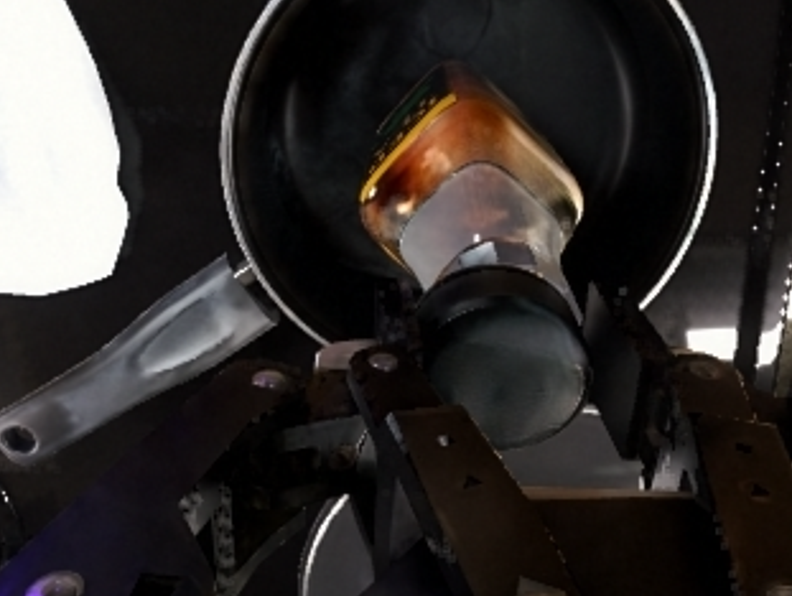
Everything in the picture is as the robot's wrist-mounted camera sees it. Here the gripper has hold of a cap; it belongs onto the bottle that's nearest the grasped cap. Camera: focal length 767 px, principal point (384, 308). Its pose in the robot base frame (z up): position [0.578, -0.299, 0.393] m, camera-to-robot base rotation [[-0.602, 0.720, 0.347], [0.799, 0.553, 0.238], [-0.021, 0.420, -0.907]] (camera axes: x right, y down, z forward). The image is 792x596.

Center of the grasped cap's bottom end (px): (492, 338)
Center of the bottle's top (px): (508, 329)
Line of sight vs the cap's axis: 28.4°
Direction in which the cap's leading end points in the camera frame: [0.01, -0.43, 0.90]
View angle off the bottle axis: 27.5°
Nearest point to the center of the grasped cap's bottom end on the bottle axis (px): (511, 340)
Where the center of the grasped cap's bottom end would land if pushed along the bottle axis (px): (489, 327)

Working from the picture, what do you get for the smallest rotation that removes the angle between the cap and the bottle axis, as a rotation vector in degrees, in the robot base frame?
[1, 0, 0]

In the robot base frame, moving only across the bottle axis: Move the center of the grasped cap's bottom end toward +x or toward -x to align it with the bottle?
-x

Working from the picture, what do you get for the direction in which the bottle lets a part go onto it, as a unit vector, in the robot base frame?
[0.00, 0.00, -1.00]

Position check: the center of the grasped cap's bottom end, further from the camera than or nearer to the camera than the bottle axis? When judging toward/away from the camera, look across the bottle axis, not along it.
Nearer

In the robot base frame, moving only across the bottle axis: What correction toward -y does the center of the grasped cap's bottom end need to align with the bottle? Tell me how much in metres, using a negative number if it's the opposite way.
-0.0039
